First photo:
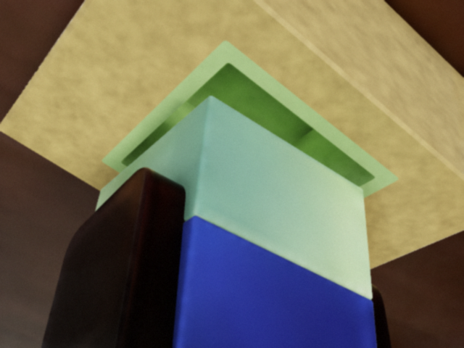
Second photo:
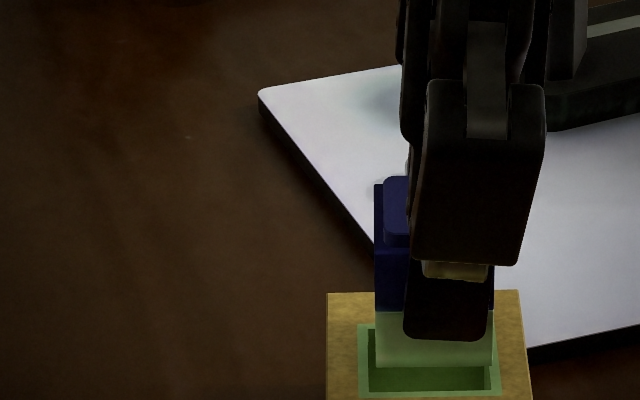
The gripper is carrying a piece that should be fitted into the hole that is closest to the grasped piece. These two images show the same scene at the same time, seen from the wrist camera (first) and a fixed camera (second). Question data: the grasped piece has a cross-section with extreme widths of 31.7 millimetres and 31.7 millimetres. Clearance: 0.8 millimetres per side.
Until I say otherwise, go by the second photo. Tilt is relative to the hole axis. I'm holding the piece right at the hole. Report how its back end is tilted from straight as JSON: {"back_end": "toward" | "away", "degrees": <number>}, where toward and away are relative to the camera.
{"back_end": "toward", "degrees": 8}

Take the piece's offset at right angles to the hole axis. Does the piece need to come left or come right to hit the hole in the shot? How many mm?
Left, 1 mm

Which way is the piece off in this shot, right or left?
It's off to the right.

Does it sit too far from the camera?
Yes.

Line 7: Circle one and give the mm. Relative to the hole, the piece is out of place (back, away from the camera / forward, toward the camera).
Back, away from the camera, 3 mm
